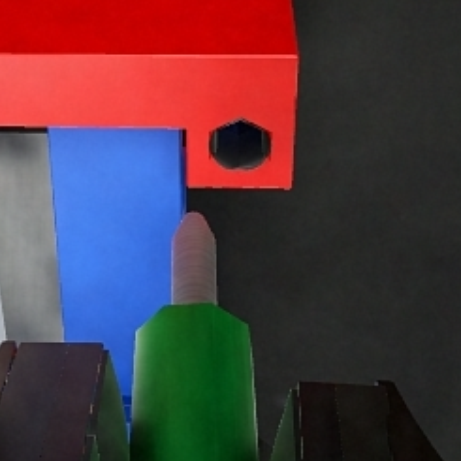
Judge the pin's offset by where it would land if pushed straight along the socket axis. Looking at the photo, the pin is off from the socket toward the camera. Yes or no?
No

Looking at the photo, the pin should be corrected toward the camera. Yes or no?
Yes

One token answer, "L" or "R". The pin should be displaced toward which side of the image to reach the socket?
R

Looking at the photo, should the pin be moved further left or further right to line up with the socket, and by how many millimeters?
Further right, 6.9 mm
